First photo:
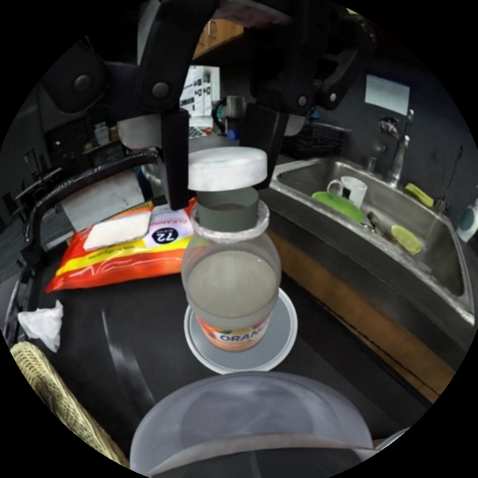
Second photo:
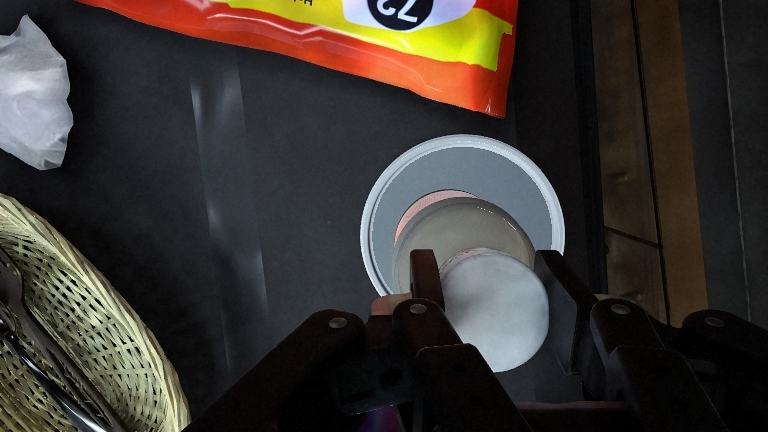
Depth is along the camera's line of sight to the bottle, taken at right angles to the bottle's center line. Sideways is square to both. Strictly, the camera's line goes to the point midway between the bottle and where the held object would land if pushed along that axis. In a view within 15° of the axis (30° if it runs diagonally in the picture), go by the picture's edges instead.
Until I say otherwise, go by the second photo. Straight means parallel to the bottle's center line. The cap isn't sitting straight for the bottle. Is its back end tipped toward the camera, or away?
Toward
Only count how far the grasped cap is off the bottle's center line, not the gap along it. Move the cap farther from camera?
Yes
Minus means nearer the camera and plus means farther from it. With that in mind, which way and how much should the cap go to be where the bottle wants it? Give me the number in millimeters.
+3 mm
